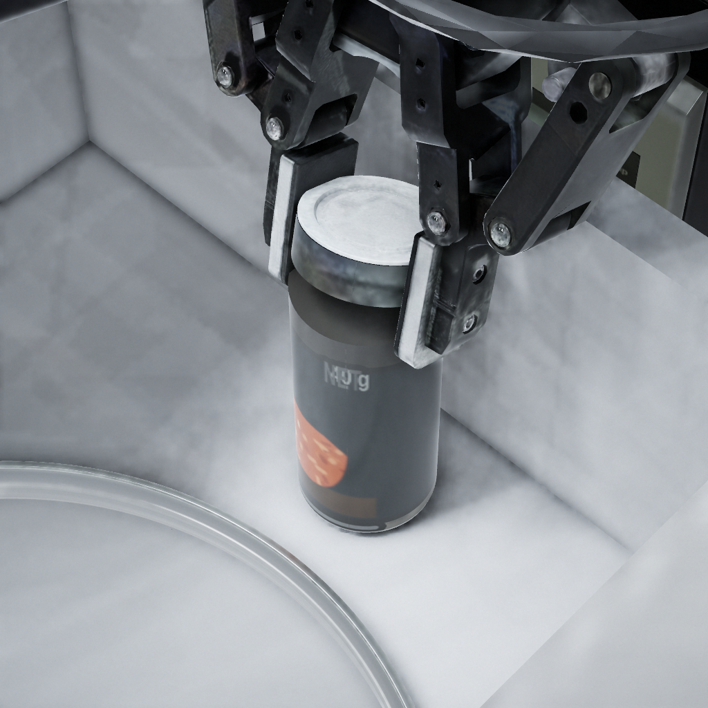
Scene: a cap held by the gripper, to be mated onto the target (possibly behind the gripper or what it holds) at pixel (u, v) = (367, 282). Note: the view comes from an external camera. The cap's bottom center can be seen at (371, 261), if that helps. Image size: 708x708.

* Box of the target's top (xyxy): [288, 222, 446, 345]
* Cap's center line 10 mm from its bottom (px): (377, 227)
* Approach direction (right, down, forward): [0.00, 0.60, 0.80]
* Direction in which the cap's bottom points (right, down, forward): [-0.13, 0.81, 0.57]
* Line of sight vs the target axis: 39°
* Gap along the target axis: 8.7 mm
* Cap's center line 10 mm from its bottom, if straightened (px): (371, 235)
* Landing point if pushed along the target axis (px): (371, 283)
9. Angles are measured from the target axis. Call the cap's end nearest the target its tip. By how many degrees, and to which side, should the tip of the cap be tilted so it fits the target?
8° to the right
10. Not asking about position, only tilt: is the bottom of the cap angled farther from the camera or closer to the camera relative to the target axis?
Closer
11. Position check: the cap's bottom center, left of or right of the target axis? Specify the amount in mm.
1.0 mm right
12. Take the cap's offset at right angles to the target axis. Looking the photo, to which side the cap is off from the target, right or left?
Right
